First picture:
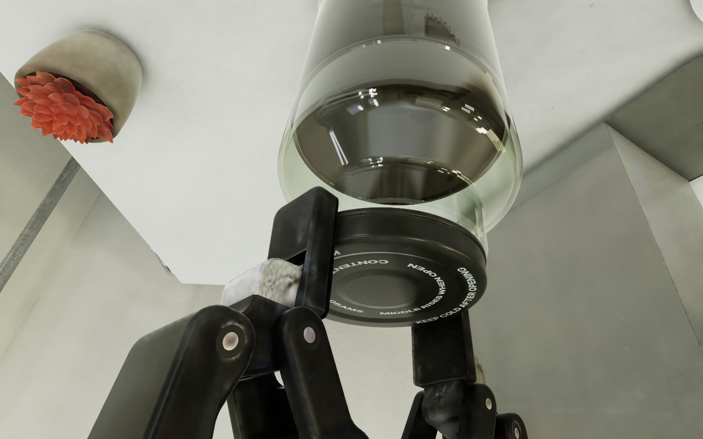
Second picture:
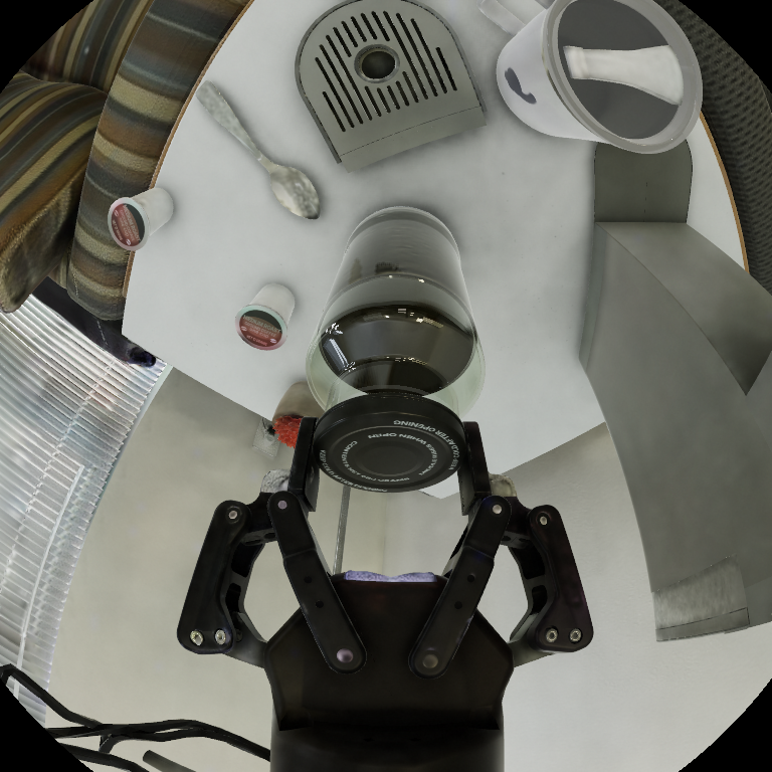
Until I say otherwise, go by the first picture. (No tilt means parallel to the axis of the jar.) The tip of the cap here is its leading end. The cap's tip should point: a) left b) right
b
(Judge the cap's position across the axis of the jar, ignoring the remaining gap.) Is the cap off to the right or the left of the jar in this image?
The left
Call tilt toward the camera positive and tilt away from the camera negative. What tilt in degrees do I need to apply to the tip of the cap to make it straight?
-3°
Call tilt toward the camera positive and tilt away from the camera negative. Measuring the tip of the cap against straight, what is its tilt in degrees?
+3°
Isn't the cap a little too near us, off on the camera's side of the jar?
No
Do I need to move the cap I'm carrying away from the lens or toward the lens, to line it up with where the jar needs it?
I need to move it toward the lens.
